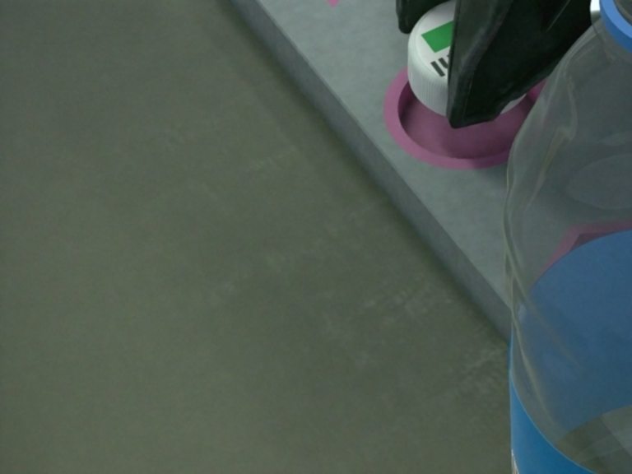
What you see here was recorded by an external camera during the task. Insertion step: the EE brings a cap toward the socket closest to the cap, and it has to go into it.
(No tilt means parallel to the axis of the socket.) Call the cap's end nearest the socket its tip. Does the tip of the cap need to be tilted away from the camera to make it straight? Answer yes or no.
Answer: no
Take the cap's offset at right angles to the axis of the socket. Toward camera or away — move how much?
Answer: 1.7 mm toward the camera.
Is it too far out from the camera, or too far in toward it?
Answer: Too far out from the camera, 1.7 mm.
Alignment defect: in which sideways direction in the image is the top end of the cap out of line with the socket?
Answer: Right
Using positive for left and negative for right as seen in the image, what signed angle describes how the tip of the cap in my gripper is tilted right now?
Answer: 2°
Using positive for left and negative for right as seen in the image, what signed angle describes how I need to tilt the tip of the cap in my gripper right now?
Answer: -2°
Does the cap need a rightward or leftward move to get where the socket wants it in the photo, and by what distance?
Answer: Leftward, 1.2 mm
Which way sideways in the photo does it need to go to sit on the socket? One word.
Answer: left
